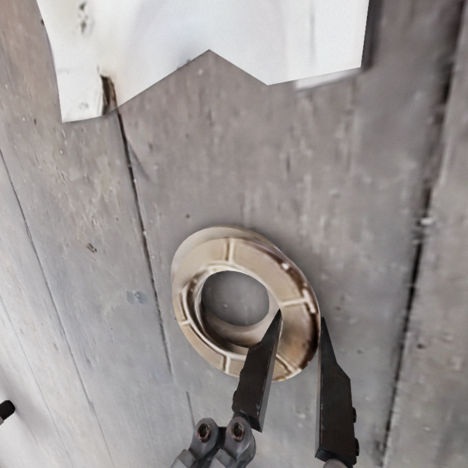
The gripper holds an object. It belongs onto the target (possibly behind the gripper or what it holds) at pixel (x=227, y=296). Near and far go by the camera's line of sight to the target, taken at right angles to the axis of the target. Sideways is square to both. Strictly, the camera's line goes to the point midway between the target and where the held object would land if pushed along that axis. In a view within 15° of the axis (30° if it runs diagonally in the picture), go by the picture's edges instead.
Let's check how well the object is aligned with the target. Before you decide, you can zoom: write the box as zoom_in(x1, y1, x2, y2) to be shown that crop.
zoom_in(160, 170, 440, 450)
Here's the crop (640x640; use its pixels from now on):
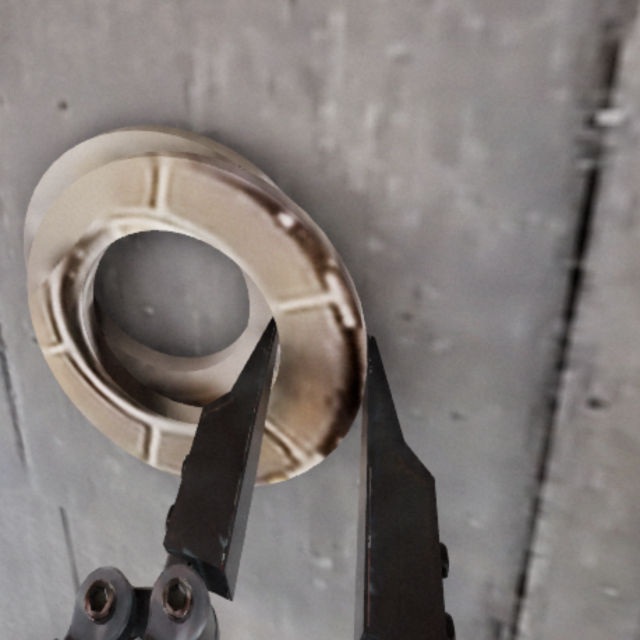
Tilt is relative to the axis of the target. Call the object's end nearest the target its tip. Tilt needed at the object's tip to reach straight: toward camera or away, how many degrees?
Toward, 3°
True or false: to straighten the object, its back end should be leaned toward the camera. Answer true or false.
false
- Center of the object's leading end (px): [180, 317]
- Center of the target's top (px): [154, 288]
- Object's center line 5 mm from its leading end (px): [174, 326]
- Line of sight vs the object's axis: 39°
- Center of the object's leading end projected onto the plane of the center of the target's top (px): [186, 308]
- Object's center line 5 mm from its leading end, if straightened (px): [174, 327]
